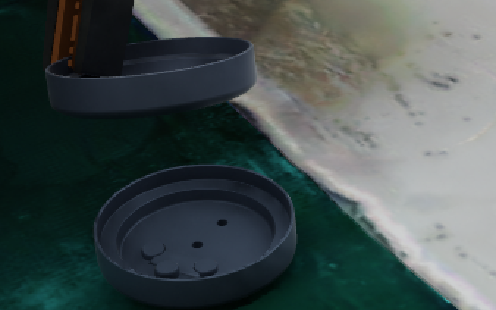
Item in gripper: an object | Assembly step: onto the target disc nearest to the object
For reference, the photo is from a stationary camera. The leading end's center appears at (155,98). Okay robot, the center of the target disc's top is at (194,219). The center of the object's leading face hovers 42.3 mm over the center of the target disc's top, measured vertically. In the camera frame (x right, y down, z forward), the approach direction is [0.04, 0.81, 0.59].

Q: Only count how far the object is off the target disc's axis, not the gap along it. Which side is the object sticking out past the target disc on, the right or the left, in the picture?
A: left
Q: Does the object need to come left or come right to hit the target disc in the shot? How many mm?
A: Right, 7 mm
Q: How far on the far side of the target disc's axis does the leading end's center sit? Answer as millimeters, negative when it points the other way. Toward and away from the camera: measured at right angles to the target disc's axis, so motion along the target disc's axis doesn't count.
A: 7
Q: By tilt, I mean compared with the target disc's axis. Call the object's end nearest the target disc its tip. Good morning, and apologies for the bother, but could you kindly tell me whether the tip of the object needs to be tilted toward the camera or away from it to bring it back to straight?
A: Away
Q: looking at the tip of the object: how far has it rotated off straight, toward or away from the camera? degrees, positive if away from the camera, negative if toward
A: -21°
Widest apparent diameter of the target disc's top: 202 px
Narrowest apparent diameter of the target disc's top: 115 px
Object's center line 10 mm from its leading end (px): (151,66)
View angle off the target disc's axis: 55°
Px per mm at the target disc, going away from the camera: 1.8
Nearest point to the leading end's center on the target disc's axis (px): (179,107)
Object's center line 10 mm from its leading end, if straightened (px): (151,71)
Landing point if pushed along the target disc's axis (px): (170,210)
